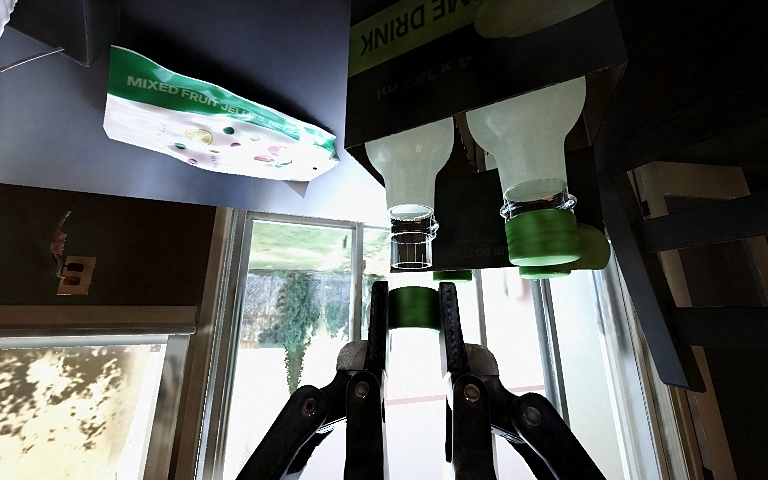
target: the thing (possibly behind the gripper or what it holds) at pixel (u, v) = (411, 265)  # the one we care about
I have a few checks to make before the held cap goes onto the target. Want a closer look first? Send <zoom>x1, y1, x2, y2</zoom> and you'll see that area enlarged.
<zoom>360, 230, 480, 350</zoom>
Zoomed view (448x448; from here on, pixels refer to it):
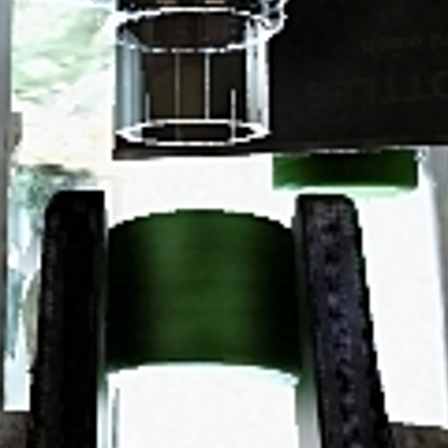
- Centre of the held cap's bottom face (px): (199, 239)
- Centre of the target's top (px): (192, 133)
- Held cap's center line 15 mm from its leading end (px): (202, 358)
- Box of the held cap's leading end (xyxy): [100, 206, 300, 266]
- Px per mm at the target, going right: 7.6
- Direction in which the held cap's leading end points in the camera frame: [0.03, -0.88, 0.47]
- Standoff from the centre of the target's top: 13.6 mm
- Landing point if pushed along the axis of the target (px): (196, 133)
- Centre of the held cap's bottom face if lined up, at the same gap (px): (195, 238)

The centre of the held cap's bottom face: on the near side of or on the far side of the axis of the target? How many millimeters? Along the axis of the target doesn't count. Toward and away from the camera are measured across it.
Can't tell exactly from this view: probably between 3.0 mm to the near side and 10.0 mm to the far side. I'd look again from closer, or from another side.

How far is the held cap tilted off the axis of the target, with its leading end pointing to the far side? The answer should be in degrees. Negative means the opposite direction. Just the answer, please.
+13

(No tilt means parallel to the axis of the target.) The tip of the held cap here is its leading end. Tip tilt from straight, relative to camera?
13° away from the camera.
